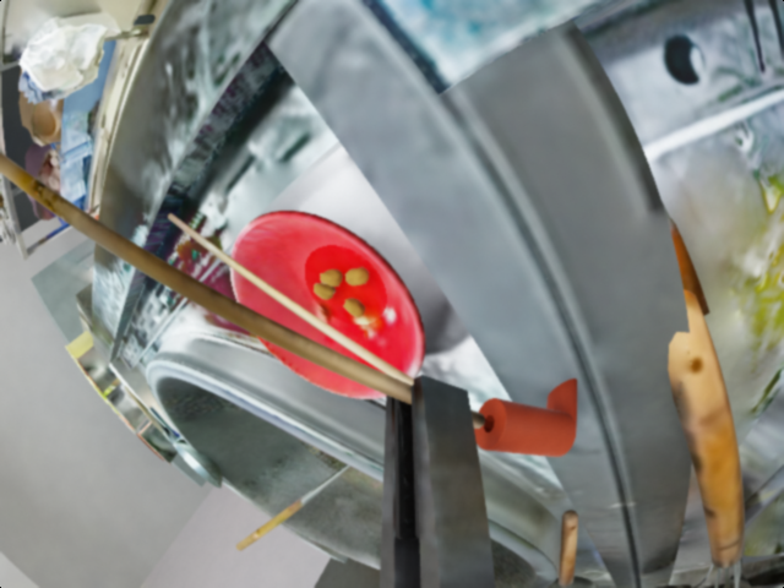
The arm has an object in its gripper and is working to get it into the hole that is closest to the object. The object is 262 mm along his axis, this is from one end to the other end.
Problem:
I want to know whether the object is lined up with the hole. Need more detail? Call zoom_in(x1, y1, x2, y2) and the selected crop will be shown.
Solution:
zoom_in(410, 360, 540, 490)
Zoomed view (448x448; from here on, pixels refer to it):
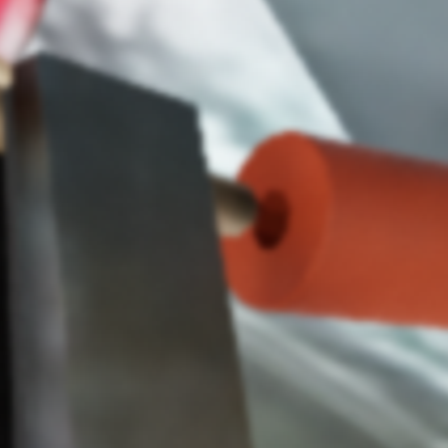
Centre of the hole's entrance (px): (271, 219)
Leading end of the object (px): (242, 213)
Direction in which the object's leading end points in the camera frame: [0.79, 0.46, 0.40]
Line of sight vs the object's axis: 43.2 degrees
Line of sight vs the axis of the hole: 55.3 degrees
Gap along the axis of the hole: 2.4 mm
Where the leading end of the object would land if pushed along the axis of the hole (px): (258, 216)
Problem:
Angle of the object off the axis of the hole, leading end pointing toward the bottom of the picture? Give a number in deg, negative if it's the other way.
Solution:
6.7
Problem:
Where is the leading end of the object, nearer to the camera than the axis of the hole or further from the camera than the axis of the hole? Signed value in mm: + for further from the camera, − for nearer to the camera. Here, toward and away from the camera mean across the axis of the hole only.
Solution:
2.9
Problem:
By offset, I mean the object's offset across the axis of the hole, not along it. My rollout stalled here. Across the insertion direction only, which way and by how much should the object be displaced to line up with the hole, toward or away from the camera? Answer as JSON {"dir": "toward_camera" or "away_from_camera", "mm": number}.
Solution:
{"dir": "toward_camera", "mm": 2.9}
